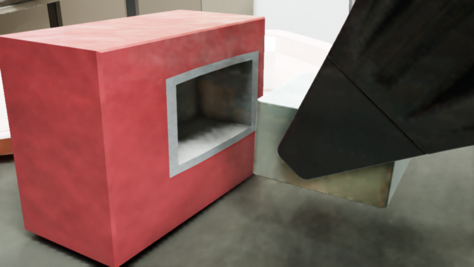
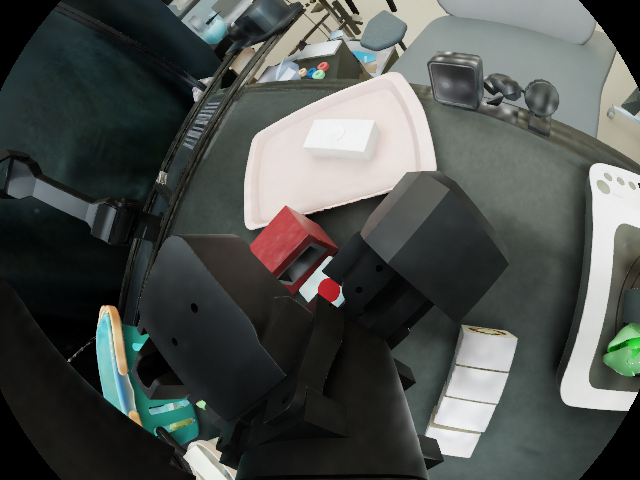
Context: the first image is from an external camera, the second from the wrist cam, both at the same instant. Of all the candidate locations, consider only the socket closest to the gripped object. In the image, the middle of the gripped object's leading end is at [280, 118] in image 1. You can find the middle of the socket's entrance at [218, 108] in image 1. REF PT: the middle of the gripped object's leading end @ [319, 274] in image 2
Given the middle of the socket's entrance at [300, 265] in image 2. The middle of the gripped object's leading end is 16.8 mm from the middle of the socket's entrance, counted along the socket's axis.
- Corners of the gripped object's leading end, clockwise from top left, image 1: [255, 100], [305, 71], [299, 132], [250, 173]
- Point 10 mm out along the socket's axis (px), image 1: [246, 113]
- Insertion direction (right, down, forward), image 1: [-0.85, -0.19, 0.50]
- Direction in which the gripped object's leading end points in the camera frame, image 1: [-0.89, -0.20, 0.41]
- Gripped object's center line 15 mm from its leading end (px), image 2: [331, 287]
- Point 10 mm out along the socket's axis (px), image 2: [307, 274]
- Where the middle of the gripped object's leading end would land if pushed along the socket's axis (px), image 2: [308, 259]
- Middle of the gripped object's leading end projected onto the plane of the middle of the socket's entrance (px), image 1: [232, 109]
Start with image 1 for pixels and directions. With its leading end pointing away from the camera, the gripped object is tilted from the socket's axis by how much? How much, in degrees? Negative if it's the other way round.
-5
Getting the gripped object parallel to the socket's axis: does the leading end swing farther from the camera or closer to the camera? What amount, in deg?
5° farther
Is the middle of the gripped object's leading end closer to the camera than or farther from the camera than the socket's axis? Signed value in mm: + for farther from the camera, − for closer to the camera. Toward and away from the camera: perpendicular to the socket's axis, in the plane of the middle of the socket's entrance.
+8.4
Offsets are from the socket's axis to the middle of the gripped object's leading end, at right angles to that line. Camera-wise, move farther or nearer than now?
Nearer
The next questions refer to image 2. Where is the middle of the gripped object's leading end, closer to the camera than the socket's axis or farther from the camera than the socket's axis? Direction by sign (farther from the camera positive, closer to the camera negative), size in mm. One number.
-0.5
